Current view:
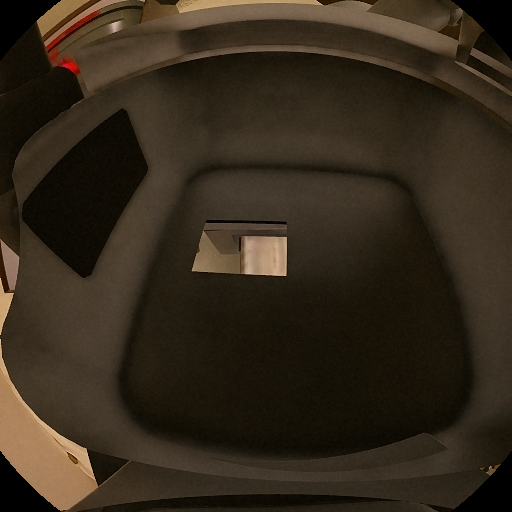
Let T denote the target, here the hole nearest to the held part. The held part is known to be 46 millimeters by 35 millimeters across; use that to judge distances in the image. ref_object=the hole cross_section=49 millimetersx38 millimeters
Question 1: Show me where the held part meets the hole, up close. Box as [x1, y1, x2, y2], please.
[180, 150, 360, 330]
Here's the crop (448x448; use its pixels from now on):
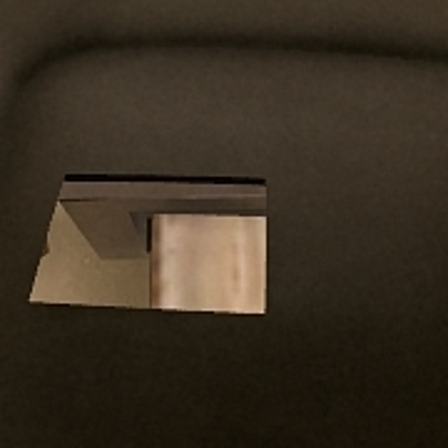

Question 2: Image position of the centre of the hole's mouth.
[219, 232]

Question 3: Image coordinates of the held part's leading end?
[231, 238]

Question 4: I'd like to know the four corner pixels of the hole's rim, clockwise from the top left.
[127, 210], [311, 208], [293, 250], [145, 252]

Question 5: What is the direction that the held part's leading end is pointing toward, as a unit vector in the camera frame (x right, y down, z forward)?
[-0.01, -0.96, 0.28]

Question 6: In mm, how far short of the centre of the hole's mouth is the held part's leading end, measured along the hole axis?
2.7 mm

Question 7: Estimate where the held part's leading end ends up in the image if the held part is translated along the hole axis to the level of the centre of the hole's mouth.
[231, 229]

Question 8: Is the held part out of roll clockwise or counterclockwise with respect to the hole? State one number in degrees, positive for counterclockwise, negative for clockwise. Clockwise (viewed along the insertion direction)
-8

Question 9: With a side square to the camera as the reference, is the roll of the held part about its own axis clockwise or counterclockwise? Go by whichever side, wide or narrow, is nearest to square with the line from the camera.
clockwise

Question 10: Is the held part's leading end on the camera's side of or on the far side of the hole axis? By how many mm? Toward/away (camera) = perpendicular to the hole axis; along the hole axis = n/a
Can't tell exactly from this view: probably between 11.0 mm to the camera's side and 1.0 mm to the camera's side. A closer look or another angle would help.

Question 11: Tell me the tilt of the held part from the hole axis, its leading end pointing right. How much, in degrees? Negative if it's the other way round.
-1
